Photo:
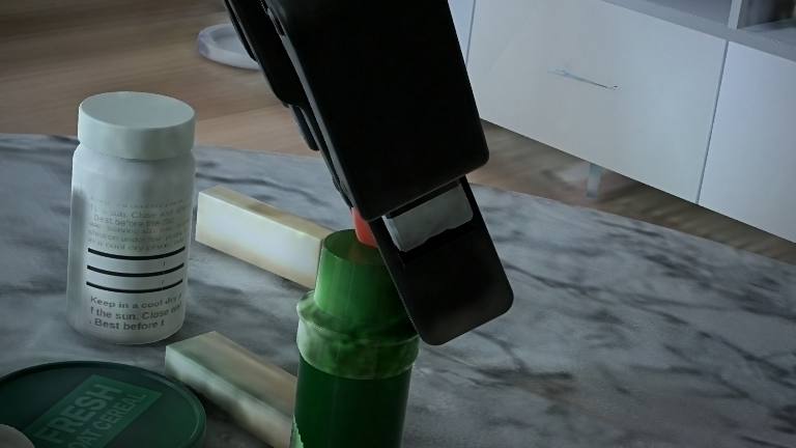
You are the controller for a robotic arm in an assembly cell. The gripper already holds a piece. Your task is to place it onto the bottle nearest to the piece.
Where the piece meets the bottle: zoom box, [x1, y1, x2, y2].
[260, 90, 580, 410]
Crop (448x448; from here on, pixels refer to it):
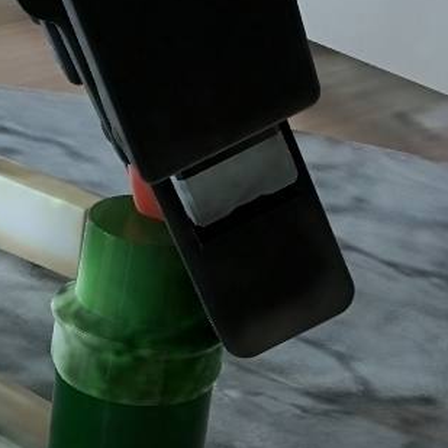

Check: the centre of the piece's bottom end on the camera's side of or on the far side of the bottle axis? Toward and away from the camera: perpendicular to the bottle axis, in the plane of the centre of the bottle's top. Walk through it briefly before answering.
Bottom at x=209, y=192, bottle at x=154, y=219
Gap along the axis ≈ 3.9 mm
Pushed straight on, it lands at x=206, y=215
Its miss has a component of 9.6 px away from the camera
Scale that way ≈ 2.45 px/mm
Offset = 9.6 / 2.45 = 3.9 mm
=> Far side

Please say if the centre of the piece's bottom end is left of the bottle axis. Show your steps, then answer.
Bottom at x=209, y=192, bottle at x=154, y=219
Gap along the axis ≈ 3.9 mm
Pushed straight on, it lands at x=206, y=215
Its miss has a component of 51.3 px right
Scale that way ≈ 6.51 px/mm
Offset = 51.3 / 6.51 = 7.9 mm
=> No

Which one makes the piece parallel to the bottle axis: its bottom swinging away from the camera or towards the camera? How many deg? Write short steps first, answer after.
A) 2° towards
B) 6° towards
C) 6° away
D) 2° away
If it were straight, the piece would be seen about 69° from end-on
It's seen about 67° from end-on
Its rear end leans 69 - 67 = 2° towards the camera, so its bottom points away from the camera
=> A

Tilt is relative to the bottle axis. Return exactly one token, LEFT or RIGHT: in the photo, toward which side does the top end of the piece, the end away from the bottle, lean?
LEFT

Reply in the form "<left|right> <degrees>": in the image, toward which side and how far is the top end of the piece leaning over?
left 15

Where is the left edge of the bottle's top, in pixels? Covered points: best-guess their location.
x=87, y=211

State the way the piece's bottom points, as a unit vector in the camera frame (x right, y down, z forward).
[0.14, 0.91, 0.39]

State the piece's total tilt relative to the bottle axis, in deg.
15°
